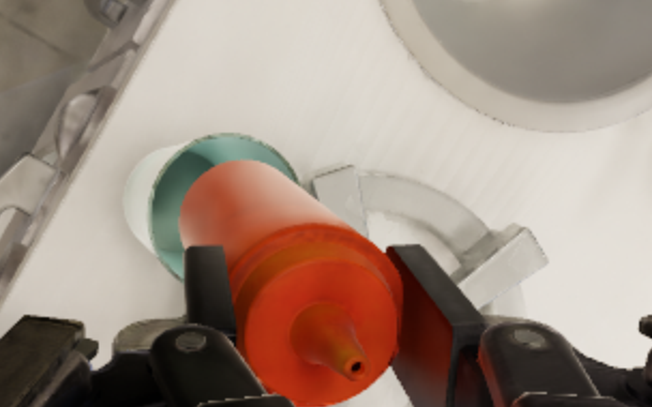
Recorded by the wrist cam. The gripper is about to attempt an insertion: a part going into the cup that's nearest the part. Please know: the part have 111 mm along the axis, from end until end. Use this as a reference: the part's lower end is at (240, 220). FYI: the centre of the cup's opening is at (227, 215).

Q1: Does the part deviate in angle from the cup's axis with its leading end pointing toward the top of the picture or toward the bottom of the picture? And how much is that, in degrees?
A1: 9 degrees up

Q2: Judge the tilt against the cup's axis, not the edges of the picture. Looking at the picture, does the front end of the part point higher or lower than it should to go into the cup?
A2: higher

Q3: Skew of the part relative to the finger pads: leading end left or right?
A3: left

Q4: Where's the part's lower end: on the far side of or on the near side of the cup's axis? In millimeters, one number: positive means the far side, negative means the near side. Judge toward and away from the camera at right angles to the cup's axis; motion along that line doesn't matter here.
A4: 0

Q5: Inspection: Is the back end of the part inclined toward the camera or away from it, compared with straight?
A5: The back end is inclined 5° toward the camera.

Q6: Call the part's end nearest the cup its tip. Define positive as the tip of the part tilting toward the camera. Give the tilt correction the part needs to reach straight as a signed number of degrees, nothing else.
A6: 5
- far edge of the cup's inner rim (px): (298, 236)
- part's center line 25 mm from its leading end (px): (256, 242)
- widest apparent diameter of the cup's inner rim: 156 px
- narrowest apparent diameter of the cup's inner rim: 149 px
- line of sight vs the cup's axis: 17 degrees
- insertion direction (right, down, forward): [-0.17, -0.11, 0.98]
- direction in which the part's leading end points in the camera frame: [-0.03, -0.23, 0.97]
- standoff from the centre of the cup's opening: 12 mm
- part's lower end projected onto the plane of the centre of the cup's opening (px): (228, 217)
